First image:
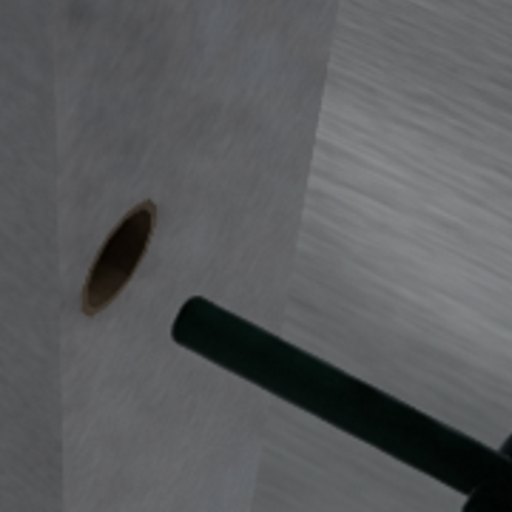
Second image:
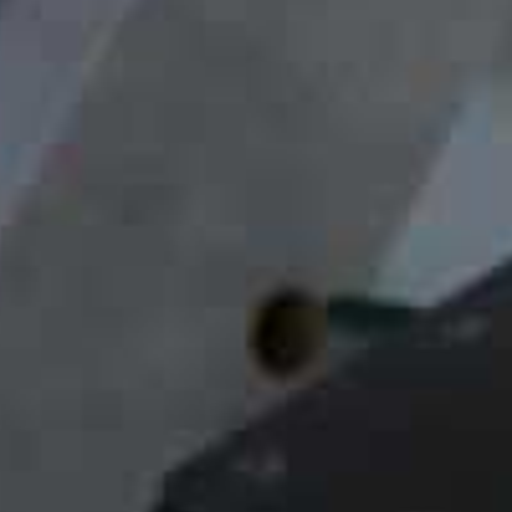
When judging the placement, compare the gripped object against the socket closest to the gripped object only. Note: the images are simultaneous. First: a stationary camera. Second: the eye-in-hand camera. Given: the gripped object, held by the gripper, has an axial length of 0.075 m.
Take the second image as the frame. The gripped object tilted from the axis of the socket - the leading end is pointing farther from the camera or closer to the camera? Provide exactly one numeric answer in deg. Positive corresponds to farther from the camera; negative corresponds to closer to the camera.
1.3
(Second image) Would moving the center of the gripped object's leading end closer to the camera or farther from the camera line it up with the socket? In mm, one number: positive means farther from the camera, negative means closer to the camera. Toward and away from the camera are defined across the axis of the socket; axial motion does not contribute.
0
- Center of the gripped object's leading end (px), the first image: [178, 314]
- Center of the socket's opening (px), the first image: [119, 258]
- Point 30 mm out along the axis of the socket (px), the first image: [441, 436]
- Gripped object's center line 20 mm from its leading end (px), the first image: [389, 433]
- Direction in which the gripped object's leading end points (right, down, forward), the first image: [-0.87, -0.49, 0.11]
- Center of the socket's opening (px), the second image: [287, 333]
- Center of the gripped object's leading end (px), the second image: [334, 312]
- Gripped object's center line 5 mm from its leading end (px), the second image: [366, 320]
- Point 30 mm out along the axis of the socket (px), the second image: [490, 410]
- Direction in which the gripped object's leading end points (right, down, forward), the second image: [-0.70, -0.15, 0.70]
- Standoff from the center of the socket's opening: 6 mm
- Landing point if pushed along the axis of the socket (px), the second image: [300, 300]
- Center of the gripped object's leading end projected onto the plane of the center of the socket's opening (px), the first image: [121, 282]
